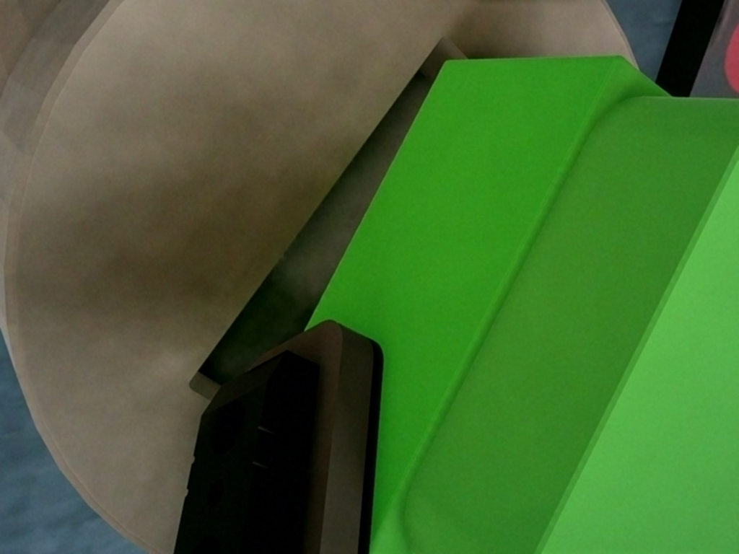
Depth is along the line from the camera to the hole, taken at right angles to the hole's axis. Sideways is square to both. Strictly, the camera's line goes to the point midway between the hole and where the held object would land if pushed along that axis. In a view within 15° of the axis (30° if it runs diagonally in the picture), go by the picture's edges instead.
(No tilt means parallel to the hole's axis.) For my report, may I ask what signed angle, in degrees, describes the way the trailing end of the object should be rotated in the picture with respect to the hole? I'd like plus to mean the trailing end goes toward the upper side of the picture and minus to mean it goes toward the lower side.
-3°
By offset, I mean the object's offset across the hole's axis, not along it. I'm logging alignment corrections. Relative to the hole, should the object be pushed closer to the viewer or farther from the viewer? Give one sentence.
It should be pushed closer to the viewer.
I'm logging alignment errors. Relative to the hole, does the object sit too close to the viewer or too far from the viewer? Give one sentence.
It sits too far from the viewer.
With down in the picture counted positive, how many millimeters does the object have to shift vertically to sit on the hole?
-0.7 mm
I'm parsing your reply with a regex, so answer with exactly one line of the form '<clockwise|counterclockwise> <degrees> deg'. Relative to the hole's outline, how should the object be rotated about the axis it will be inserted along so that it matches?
clockwise 8 deg
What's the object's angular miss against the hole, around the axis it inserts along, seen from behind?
8 degrees counterclockwise
